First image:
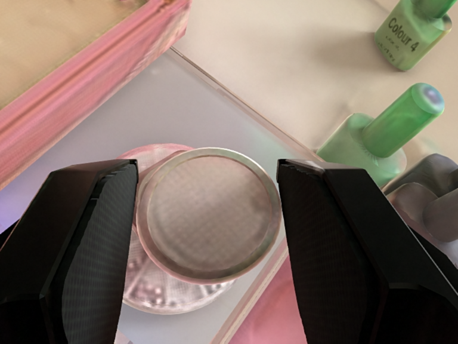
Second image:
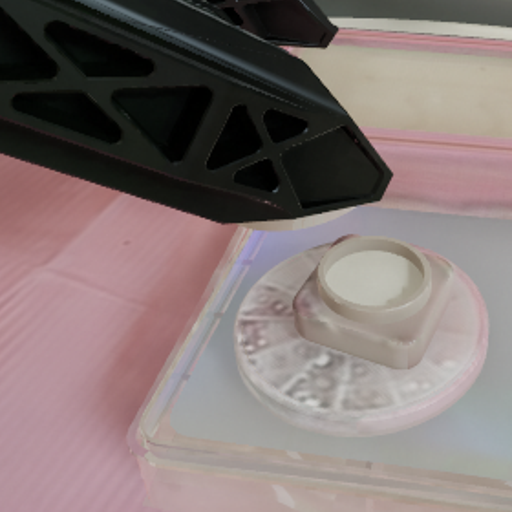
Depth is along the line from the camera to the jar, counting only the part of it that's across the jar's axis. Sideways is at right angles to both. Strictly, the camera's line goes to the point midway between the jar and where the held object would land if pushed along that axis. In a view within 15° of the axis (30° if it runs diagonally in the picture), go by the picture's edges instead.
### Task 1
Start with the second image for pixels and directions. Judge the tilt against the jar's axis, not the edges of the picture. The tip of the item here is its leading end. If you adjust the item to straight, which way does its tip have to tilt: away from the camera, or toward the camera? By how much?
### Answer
Away from the camera, 7.4 degrees
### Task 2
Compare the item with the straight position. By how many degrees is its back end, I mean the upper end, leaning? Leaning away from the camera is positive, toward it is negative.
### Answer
+7.4°
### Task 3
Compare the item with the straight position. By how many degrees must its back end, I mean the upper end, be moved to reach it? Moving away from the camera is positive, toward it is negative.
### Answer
-7.4°
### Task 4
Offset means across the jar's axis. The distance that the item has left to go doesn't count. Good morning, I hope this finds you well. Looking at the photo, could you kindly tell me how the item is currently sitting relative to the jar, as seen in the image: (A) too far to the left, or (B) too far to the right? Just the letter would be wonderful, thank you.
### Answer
A
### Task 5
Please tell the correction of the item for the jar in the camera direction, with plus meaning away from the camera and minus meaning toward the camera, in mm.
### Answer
+9 mm
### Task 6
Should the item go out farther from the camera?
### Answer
Yes
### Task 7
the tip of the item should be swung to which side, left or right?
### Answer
left
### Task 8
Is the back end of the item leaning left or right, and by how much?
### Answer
Left, 9.3°
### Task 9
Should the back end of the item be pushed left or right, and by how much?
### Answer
Right, 9.3°
